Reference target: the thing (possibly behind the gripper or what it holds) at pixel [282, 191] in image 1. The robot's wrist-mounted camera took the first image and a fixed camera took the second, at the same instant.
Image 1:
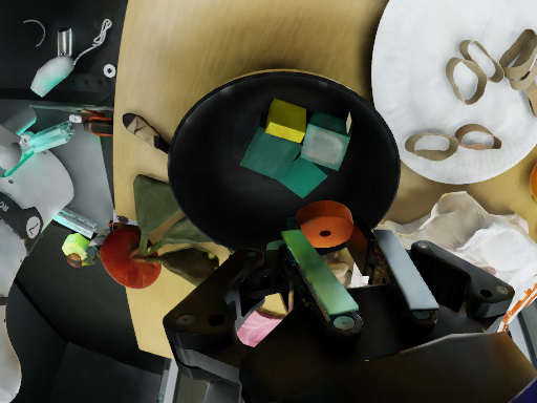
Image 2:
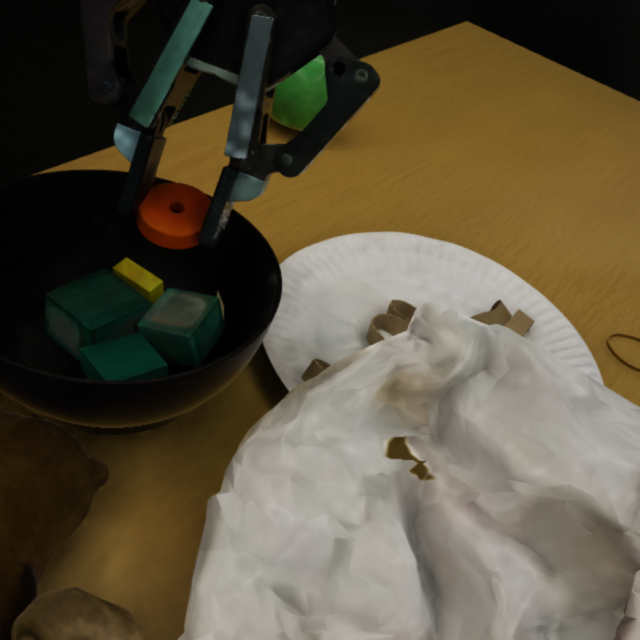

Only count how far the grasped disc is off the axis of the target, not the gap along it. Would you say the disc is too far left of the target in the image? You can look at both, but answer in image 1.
No
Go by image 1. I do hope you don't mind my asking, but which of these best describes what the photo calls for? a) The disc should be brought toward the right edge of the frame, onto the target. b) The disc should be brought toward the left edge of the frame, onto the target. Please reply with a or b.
b
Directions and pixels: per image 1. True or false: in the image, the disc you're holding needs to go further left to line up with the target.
True
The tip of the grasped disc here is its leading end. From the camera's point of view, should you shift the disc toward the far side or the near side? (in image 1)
The far side
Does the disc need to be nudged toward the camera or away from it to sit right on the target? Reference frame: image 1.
Away from it
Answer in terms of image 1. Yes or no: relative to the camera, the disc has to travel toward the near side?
No
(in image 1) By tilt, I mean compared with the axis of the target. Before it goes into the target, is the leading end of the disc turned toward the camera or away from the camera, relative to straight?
toward
